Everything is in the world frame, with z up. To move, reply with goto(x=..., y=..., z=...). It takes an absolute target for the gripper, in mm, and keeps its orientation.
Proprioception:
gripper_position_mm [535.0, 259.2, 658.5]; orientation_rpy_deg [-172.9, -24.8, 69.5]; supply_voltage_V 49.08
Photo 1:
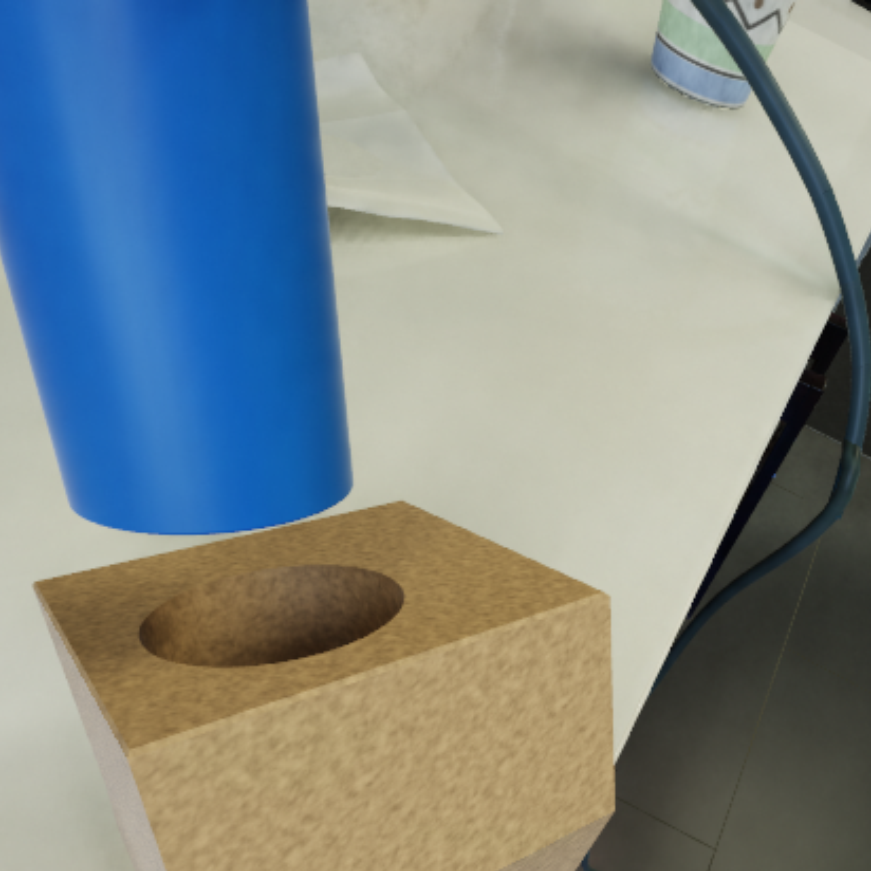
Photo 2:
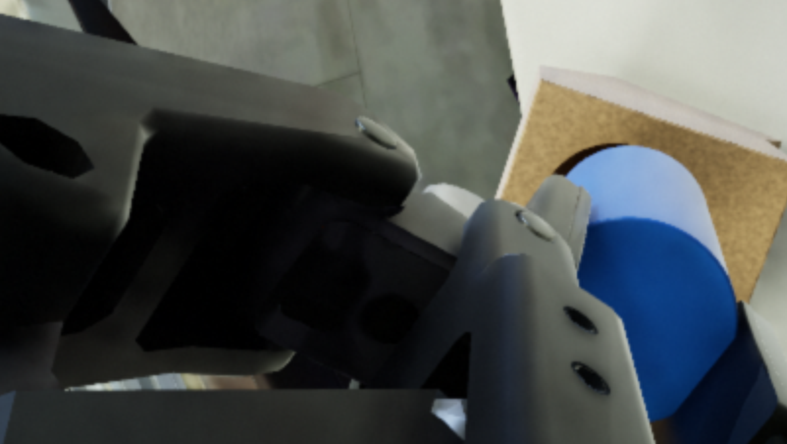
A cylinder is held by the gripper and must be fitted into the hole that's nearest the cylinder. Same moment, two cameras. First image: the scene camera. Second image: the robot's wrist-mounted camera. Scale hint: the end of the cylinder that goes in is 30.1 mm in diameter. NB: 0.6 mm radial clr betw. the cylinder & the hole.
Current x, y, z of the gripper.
[535.0, 259.2, 658.5]

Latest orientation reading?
[-172.9, -24.8, 69.5]

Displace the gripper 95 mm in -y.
goto(x=535.0, y=164.2, z=658.5)
